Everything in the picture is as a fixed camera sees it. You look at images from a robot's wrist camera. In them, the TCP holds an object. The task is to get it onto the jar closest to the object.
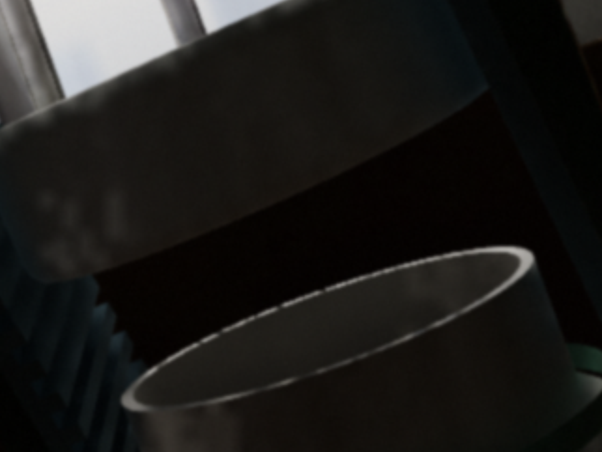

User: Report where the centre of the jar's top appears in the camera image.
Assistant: [323, 325]
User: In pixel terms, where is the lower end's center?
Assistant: [264, 181]
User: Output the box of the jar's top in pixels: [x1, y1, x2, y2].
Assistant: [120, 246, 535, 411]
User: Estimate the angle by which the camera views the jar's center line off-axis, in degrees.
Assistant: 80°
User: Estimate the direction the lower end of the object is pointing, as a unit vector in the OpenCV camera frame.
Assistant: [0.41, 0.91, 0.03]
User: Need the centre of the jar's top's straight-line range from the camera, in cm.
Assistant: 17.0 cm
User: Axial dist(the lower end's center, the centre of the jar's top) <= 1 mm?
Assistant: no
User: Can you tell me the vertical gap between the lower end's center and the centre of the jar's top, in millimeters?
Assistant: 15.3 mm
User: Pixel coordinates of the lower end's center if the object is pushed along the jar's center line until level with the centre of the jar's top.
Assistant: [317, 324]
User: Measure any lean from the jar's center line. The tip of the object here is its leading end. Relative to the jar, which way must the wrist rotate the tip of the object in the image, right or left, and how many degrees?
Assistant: Left, 4 degrees
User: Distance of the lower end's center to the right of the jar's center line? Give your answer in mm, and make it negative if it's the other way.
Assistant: -0.6
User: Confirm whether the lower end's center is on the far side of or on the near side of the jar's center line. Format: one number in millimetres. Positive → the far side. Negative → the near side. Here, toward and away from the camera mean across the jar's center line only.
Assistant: 1.8
